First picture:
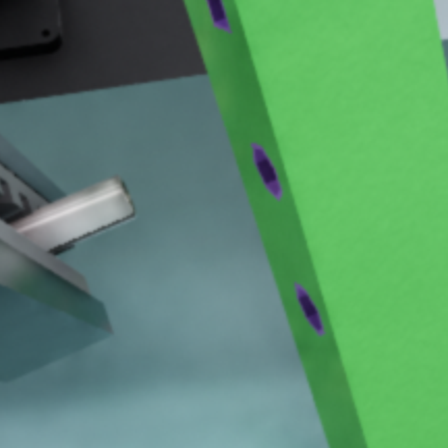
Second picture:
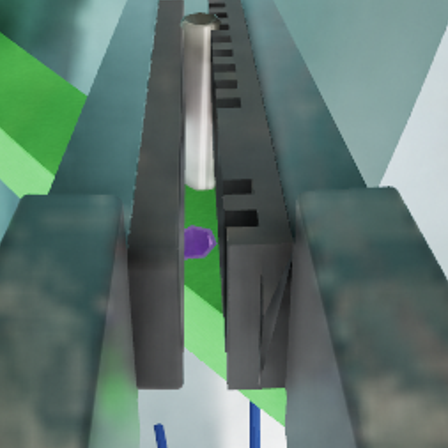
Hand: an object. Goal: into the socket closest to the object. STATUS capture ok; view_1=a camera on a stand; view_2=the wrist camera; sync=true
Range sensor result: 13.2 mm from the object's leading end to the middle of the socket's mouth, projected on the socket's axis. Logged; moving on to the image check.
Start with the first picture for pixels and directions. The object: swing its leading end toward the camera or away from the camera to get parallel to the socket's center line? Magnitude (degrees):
away, 11 degrees
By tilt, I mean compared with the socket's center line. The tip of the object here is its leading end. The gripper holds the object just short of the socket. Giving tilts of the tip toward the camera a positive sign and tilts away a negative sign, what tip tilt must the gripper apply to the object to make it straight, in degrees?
-11°
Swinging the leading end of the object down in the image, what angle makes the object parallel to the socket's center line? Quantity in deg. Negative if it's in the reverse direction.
-1
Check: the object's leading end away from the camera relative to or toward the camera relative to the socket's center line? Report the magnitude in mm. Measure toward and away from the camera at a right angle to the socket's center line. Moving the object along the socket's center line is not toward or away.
toward, 1 mm
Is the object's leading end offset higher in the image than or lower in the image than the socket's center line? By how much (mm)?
higher, 3 mm
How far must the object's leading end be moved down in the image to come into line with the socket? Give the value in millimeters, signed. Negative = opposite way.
3
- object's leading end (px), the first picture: [128, 195]
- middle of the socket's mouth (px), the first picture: [266, 171]
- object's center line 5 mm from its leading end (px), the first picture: [78, 216]
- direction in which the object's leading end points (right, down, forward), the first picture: [0.92, -0.39, -0.06]
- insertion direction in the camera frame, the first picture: [0.90, -0.41, 0.14]
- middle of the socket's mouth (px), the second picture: [193, 242]
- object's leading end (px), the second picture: [202, 181]
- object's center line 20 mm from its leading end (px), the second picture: [200, 27]
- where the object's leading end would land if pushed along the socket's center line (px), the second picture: [213, 253]
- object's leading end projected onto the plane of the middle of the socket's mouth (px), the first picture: [254, 138]
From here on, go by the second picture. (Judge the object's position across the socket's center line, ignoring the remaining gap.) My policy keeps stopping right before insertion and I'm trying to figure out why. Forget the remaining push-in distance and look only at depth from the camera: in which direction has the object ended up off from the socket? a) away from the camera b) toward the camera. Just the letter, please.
b
